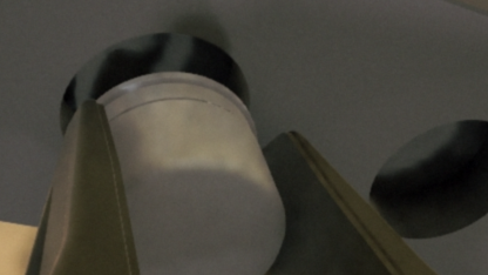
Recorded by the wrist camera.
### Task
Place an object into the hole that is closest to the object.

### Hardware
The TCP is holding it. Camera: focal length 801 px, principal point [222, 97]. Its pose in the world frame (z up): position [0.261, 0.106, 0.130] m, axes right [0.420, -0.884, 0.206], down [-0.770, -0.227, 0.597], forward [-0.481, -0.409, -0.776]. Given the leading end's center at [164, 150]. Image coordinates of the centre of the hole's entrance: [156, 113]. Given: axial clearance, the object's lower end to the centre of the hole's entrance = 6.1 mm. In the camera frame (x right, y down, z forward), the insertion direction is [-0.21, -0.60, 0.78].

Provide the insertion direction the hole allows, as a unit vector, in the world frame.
[0.00, 0.00, -1.00]
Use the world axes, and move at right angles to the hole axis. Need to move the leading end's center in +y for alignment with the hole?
Yes
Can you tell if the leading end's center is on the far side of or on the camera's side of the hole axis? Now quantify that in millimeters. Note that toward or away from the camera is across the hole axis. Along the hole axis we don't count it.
3.4 mm to the far side
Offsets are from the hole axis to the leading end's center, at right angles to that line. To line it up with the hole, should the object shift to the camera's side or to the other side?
the camera's side
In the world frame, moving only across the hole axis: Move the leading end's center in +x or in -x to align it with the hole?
+x
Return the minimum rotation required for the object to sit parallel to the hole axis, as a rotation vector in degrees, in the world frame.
[2, -3, 0]
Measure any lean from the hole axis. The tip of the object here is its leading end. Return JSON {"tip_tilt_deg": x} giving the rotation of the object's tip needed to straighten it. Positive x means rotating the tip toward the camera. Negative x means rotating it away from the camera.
{"tip_tilt_deg": 4.1}
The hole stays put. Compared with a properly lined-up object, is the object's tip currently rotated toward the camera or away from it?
The tip is rotated 4.1° away from the camera.
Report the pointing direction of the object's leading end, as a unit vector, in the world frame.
[-0.06, -0.04, -1.00]
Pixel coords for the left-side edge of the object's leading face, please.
[72, 172]
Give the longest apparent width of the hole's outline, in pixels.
192
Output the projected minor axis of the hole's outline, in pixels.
149
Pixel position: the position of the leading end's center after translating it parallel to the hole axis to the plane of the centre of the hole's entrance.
[159, 128]
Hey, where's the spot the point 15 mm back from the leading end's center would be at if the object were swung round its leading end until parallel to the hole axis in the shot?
[178, 213]
